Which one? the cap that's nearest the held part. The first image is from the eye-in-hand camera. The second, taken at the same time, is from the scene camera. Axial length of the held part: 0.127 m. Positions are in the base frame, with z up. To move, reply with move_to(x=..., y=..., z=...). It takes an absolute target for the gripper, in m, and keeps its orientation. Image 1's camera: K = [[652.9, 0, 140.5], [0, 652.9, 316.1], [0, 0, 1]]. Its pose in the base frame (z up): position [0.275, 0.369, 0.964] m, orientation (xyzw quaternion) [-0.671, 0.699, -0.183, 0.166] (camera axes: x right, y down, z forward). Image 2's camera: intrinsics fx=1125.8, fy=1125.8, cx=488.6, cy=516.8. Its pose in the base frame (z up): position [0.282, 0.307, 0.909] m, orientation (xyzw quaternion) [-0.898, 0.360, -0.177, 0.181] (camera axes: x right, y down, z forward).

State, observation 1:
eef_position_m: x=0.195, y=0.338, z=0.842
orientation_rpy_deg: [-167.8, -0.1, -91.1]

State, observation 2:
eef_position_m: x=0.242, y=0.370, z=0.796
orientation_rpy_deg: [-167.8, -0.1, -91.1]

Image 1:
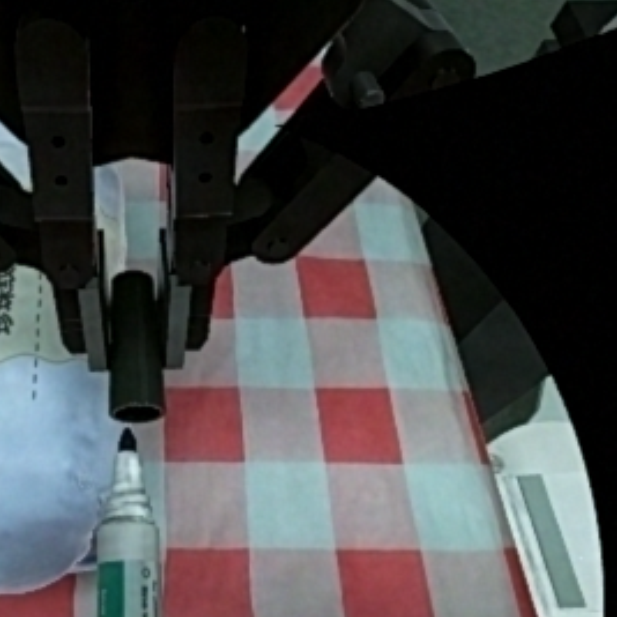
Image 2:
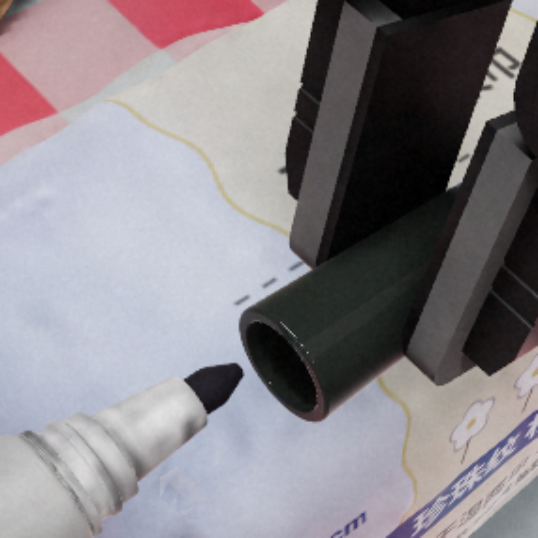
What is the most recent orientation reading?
[-167.8, -0.1, -91.1]
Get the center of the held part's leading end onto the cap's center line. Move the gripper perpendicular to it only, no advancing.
move_to(x=0.242, y=0.367, z=0.796)
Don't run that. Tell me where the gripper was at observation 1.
x=0.195, y=0.338, z=0.842
